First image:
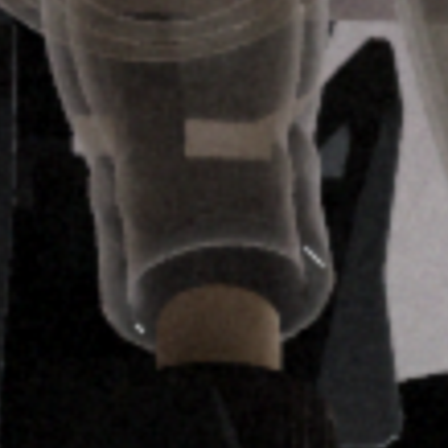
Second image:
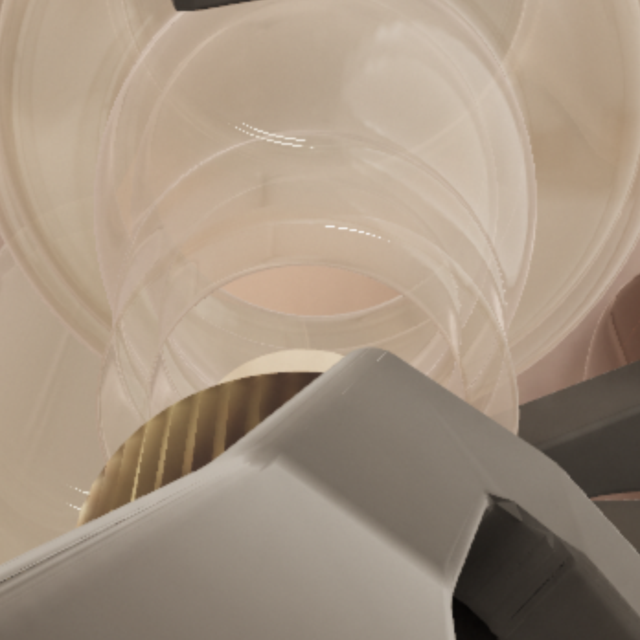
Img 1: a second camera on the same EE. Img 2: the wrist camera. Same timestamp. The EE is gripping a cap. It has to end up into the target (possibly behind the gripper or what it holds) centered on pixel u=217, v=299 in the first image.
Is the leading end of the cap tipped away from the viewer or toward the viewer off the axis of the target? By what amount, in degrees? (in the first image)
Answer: 2 degrees away

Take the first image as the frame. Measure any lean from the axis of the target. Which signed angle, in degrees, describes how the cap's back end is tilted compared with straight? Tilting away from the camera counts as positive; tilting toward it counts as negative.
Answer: -2°
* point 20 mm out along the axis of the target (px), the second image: (301, 557)
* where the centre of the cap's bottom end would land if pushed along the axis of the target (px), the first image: (216, 298)
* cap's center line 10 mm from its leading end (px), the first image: (217, 385)

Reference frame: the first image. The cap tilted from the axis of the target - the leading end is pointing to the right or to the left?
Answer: right

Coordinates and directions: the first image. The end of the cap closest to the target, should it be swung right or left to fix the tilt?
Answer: It should be swung left.
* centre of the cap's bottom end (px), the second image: (303, 440)
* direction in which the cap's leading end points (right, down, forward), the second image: [0.04, -0.44, 0.90]
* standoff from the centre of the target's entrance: 2.9 mm
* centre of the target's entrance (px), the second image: (305, 420)
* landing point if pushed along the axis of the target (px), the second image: (304, 423)
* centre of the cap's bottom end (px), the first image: (218, 317)
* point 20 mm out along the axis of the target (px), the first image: (234, 439)

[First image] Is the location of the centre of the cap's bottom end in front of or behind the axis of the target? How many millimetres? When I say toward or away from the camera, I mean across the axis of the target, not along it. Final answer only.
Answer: 0.1 mm in front

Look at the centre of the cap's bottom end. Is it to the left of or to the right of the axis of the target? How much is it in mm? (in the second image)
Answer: 0.1 mm left
